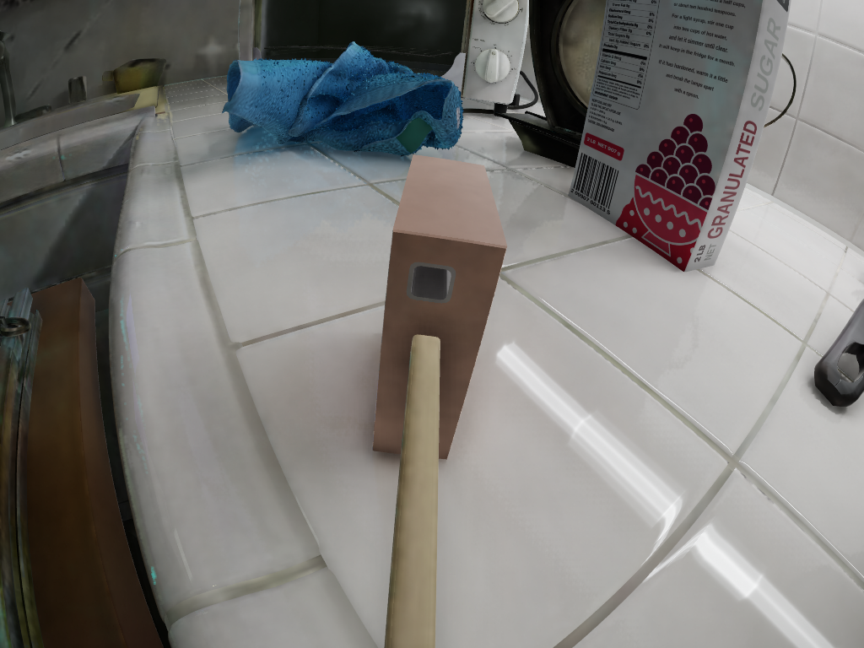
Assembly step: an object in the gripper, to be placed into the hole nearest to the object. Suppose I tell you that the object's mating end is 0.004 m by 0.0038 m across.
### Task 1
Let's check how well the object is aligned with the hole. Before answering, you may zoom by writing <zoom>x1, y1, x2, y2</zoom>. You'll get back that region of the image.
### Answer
<zoom>200, 160, 580, 540</zoom>
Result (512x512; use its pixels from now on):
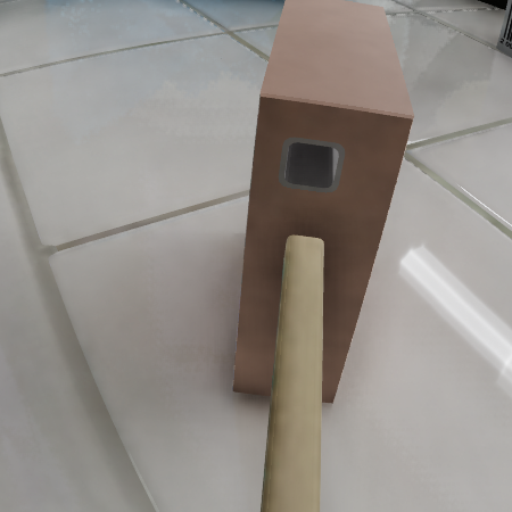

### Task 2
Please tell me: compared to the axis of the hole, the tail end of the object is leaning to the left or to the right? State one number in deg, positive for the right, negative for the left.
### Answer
0.3

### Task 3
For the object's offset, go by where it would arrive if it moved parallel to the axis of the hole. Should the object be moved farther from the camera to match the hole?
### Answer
No

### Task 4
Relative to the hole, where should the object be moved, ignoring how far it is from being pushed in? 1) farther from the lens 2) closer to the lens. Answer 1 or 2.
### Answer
2

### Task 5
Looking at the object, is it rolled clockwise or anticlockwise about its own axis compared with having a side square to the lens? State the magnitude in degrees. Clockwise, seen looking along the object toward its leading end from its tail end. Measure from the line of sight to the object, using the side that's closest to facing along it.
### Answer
clockwise, 5.6°

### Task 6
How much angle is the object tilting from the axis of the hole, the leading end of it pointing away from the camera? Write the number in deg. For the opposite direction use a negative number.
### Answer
-0.8

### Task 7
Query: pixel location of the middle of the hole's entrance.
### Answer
(311, 165)

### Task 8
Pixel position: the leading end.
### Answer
(303, 250)

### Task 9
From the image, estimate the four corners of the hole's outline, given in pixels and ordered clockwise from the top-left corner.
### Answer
(289, 141), (340, 148), (332, 189), (283, 182)

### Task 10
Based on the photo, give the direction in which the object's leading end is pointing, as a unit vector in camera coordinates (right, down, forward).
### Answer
[0.02, -0.61, 0.79]

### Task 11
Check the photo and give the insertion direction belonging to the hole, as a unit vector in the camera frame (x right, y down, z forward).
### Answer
[0.03, -0.60, 0.80]

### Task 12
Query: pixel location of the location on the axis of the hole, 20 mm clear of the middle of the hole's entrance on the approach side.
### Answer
(304, 283)

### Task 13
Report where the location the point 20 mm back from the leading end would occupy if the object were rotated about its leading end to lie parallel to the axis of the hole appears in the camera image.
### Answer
(293, 411)

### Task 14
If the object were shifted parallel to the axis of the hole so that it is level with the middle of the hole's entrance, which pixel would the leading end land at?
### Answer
(307, 186)
